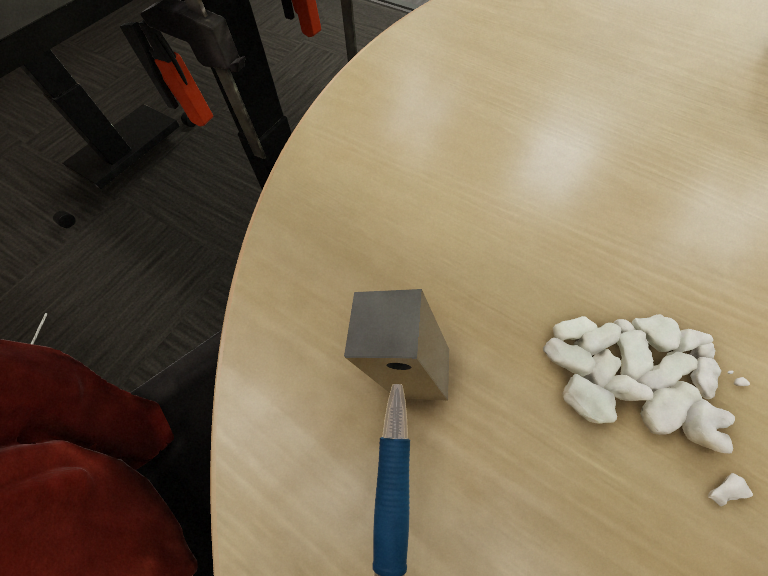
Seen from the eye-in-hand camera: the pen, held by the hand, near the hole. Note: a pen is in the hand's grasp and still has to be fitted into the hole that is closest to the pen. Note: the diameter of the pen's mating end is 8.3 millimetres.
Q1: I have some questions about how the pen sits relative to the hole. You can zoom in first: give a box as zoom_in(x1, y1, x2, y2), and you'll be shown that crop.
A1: zoom_in(320, 340, 460, 480)
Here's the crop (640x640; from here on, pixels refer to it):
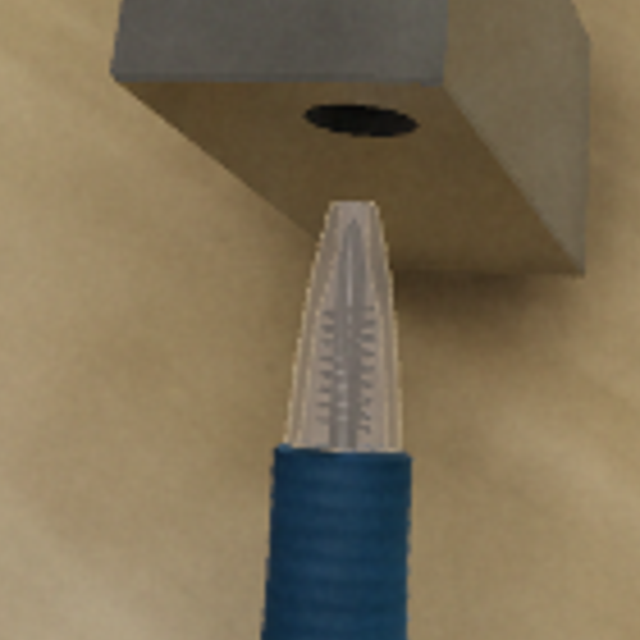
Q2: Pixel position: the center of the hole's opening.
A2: (360, 120)
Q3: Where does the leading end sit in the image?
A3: (354, 202)
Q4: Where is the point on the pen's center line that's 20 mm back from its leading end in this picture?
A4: (344, 471)
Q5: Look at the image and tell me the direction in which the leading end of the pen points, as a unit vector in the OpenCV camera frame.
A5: [0.05, -0.95, 0.30]
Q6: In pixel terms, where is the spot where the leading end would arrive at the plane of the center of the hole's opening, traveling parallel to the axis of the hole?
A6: (361, 121)
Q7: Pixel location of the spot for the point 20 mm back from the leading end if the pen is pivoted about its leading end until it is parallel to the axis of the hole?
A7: (330, 471)
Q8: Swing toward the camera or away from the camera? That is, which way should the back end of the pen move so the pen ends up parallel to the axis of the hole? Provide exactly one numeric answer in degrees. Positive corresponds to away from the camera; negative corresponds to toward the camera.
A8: -9
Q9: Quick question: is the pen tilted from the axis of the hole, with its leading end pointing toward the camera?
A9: yes
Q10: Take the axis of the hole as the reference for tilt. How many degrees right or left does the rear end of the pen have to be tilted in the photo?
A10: 3° left.
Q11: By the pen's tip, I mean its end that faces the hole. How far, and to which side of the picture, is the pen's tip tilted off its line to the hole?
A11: 3° to the left
